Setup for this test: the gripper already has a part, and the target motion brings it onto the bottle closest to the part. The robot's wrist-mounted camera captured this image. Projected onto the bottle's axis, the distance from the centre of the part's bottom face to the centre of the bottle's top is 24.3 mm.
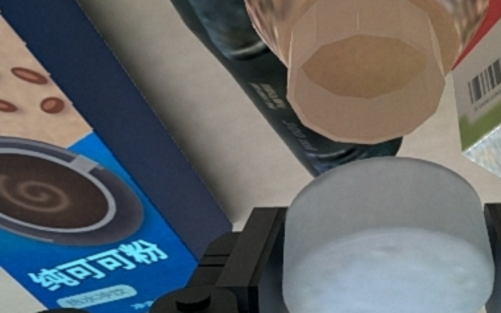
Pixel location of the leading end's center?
(384, 220)
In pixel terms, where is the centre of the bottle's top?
(366, 91)
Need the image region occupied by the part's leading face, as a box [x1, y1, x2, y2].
[285, 154, 481, 276]
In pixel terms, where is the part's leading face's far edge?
(386, 276)
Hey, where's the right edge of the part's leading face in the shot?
(482, 213)
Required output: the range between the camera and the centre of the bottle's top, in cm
16.2 cm
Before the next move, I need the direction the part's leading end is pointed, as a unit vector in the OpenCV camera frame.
[-0.08, -0.67, 0.74]
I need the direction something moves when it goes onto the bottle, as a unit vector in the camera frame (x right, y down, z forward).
[-0.06, -0.66, 0.75]
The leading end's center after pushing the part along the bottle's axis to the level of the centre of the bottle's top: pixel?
(378, 132)
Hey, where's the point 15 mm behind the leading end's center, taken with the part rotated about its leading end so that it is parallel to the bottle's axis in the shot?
(388, 287)
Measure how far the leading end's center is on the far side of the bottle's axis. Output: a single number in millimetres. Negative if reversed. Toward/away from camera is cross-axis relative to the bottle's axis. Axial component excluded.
12.5
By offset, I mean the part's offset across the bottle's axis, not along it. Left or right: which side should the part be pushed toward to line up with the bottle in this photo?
left
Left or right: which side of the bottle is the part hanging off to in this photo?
right
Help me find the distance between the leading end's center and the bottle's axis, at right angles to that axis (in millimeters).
12.7 mm
